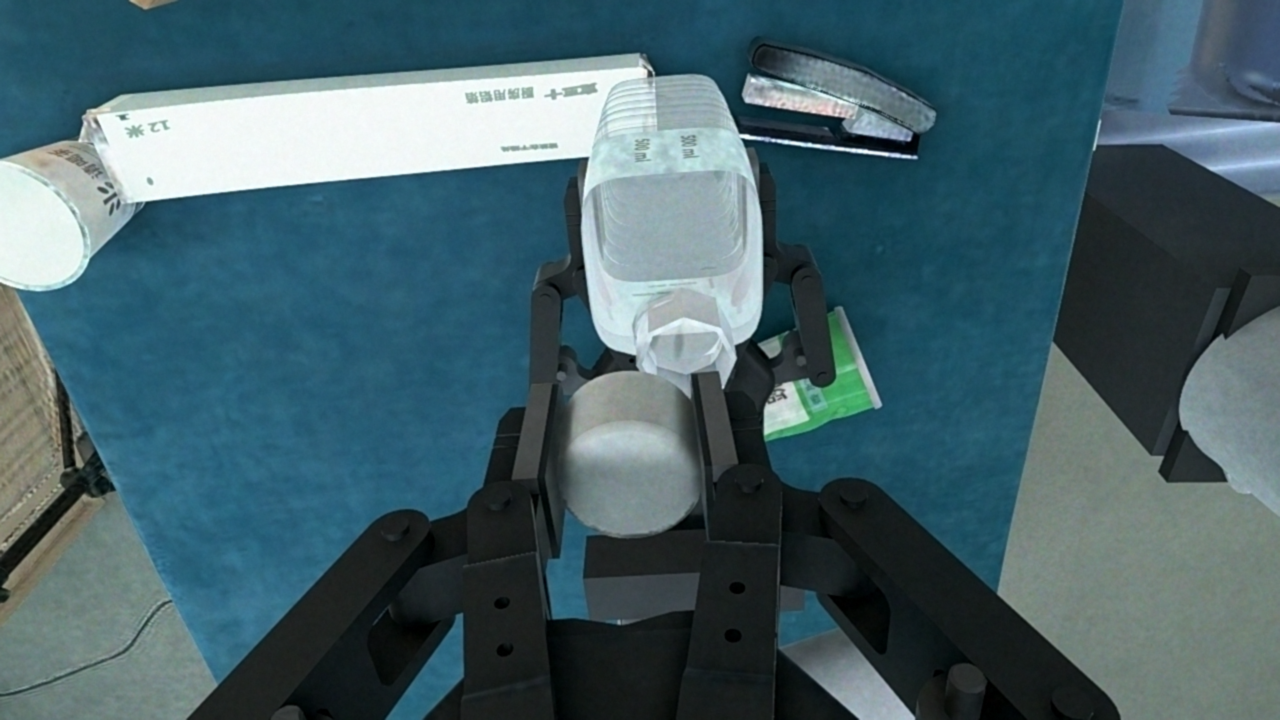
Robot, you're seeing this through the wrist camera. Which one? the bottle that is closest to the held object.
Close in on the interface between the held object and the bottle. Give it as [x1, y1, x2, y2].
[480, 210, 800, 530]
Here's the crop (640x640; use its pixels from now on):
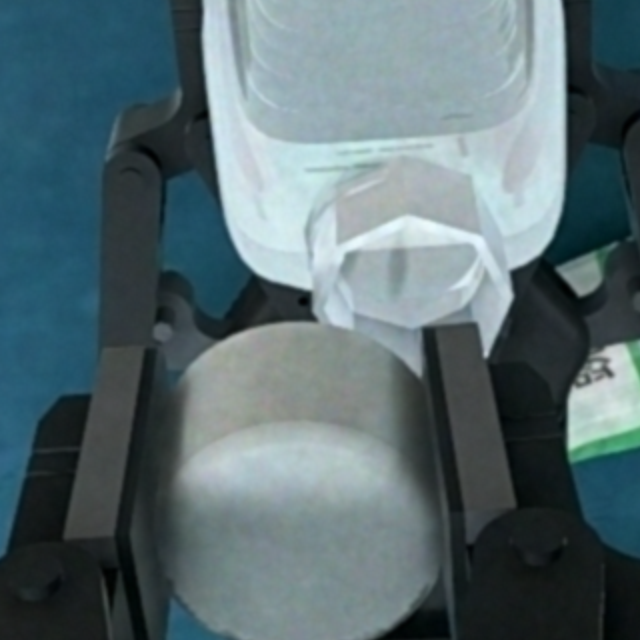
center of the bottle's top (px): (412,304)
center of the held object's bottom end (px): (299,437)
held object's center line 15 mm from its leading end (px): (299,517)
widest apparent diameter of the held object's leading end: 275 px
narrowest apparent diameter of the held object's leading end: 223 px
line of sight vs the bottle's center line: 31 degrees
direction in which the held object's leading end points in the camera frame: [-0.01, -0.52, 0.86]
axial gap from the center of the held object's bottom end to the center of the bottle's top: 28.7 mm
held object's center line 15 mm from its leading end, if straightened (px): (297,517)
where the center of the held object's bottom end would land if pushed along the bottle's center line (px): (303,310)
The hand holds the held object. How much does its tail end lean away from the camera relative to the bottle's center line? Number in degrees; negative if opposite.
0
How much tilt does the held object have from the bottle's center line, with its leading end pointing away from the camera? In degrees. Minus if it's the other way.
0
